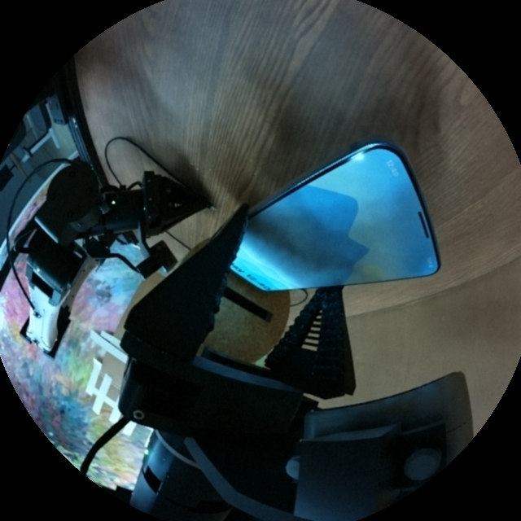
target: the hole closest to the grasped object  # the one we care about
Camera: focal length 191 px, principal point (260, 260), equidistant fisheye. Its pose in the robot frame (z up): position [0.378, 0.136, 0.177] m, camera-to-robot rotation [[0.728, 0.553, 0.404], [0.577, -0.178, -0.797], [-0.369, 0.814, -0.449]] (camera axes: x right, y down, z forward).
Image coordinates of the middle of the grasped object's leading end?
(236, 268)
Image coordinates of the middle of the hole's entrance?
(240, 300)
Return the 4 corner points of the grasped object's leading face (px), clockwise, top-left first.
(209, 245), (263, 282), (260, 289), (205, 252)
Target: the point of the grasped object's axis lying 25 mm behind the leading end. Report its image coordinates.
(249, 264)
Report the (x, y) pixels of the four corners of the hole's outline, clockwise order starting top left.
(212, 277), (268, 312), (265, 319), (207, 285)
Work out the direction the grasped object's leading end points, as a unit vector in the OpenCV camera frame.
[-0.56, 0.16, 0.82]
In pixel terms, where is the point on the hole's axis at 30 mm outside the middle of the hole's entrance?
(256, 300)
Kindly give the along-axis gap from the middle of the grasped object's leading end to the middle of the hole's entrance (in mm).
18
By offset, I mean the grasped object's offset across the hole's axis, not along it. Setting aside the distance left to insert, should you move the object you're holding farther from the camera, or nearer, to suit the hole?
Farther
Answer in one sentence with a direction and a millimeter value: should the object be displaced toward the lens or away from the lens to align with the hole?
It should be displaced 9 mm away from the lens.
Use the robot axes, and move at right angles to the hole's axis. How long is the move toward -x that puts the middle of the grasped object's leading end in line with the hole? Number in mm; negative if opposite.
-27
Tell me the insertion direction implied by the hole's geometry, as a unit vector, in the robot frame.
[0.00, -1.00, 0.00]
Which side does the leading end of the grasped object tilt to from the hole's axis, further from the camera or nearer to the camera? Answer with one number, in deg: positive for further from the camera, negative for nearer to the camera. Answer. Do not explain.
2
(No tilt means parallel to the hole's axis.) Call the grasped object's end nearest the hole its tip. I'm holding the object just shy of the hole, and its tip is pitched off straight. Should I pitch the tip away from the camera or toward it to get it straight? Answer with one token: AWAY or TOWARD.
TOWARD
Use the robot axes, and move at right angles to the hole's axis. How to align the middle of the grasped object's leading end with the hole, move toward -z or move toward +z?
+z
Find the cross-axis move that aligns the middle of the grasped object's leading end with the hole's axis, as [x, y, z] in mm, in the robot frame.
[27.1, 0.0, 20.0]
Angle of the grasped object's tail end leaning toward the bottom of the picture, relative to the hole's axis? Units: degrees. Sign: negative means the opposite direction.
1
